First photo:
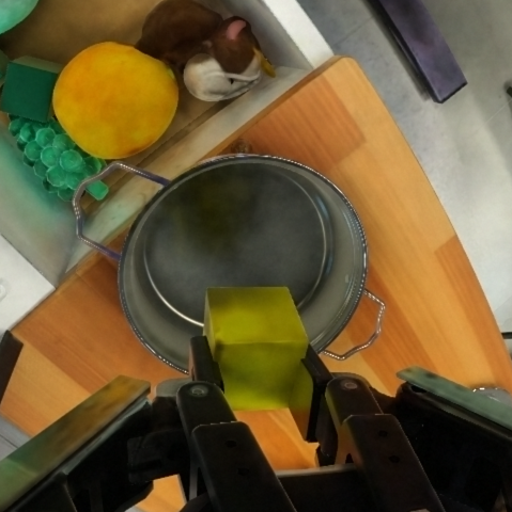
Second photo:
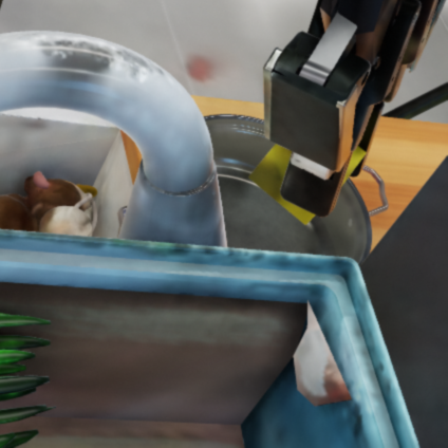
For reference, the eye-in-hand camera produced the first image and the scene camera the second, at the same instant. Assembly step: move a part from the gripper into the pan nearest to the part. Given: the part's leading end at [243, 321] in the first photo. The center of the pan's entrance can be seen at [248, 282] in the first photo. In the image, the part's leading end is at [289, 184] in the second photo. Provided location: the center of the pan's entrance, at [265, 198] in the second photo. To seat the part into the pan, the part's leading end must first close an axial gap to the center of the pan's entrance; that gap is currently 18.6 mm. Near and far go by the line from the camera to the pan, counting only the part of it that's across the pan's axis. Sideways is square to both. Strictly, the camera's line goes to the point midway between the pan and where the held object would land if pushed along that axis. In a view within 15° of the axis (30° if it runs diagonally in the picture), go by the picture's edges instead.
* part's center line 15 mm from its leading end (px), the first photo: [250, 349]
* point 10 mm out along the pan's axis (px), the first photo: [253, 294]
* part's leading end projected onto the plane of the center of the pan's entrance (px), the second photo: [272, 212]
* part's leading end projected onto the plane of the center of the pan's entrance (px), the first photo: [235, 296]
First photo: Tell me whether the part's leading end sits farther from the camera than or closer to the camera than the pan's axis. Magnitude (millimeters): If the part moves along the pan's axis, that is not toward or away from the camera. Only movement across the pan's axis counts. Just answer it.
4 mm farther
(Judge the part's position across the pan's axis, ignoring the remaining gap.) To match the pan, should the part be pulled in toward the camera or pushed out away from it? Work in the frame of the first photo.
Pulled in
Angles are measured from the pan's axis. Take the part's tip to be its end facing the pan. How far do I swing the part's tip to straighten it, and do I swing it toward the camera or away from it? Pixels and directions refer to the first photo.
7°, away from the camera
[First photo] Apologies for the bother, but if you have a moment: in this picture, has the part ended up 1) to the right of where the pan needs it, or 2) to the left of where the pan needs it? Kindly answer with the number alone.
2
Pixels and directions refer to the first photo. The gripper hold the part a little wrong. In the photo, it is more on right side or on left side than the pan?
Left side
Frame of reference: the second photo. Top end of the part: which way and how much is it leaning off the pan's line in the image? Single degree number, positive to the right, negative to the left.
7°
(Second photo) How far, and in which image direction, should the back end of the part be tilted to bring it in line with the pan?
7° to the left
